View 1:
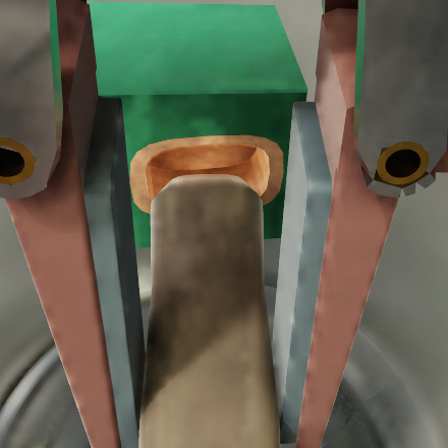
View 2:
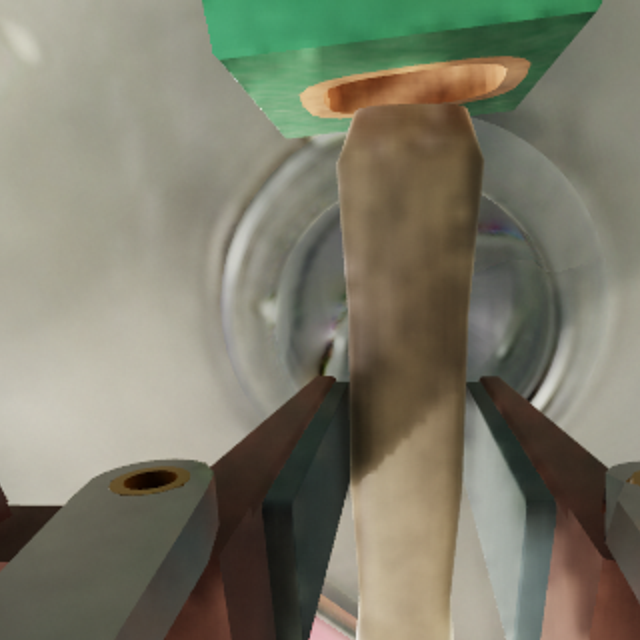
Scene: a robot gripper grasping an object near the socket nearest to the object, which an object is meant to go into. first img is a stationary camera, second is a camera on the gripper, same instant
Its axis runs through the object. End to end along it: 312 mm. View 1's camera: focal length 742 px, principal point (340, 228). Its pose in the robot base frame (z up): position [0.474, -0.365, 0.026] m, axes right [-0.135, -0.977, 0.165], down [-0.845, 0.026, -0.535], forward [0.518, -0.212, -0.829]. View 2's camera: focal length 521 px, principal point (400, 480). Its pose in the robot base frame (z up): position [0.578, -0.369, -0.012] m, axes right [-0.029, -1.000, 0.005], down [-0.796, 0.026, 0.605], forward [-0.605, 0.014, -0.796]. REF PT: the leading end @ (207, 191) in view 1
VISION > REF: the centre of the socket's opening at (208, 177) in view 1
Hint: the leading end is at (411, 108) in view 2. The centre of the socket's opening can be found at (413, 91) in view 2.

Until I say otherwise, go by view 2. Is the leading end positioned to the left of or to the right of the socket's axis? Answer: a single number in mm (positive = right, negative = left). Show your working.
Leading end at (411, 108), socket at (413, 91)
Gap along the axis ≈ 1.5 mm
Pushed straight in, it lands at (410, 96)
Its miss has a component of 3.3 px left
Scale that way ≈ 6.28 px/mm
Offset = 3.3 / 6.28 = 0.5 mm
Answer: -0.5

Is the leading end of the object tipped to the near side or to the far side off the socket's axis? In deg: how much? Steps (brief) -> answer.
If it were straight, the object would be seen about 78° from end-on
It's seen about 74° from end-on
Its tail end leans 78 - 74 = 4° to the near side, so its leading end points to the far side
Answer: far side, 4 degrees

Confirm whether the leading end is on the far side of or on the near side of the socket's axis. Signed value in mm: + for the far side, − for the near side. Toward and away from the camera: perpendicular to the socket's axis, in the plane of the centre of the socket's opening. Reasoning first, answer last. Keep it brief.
View 2: leading end at (411, 108), socket at (413, 91)
View 1: leading end at (207, 191), socket at (208, 177)
Let g be the gap along the axis, d the offset away from view 2's camera, and s the offset to the right in view 2
s ≈ -0.5 mm
In view 2 it looks 2.2 mm out along the axis: 0.97 g + 0.23 d = 2.2
In view 1 it looks 3.1 mm out along the axis: 0.65 g + 0.76 d + 0.09 s = 3.1
Solving: g = 1.6 mm, d = 2.8 mm
Answer: 2.8

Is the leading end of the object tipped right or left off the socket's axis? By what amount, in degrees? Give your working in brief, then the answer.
Leading end at (411, 108)
50 mm back along its center line: (408, 409)
If it were straight, that would be at (436, 404)
The difference has a component of 28.0 px left
At about 5.04 px/mm, that's 28.0 / 5.04 = 5.6 mm
Its tail end leans asin(5.6 / 50) = 6° that way, so its leading end points right
Answer: right, 6 degrees
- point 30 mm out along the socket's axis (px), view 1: (227, 271)
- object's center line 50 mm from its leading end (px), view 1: (210, 358)
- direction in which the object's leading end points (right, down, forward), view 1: [-0.14, -0.64, 0.75]
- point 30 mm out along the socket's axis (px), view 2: (429, 292)
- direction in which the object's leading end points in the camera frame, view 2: [0.01, -0.94, -0.34]
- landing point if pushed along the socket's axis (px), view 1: (206, 187)

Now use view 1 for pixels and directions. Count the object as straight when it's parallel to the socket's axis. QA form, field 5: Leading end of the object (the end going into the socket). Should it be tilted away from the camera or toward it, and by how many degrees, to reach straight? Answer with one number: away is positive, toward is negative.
-4°

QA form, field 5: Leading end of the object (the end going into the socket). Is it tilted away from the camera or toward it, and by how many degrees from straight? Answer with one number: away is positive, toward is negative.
4°
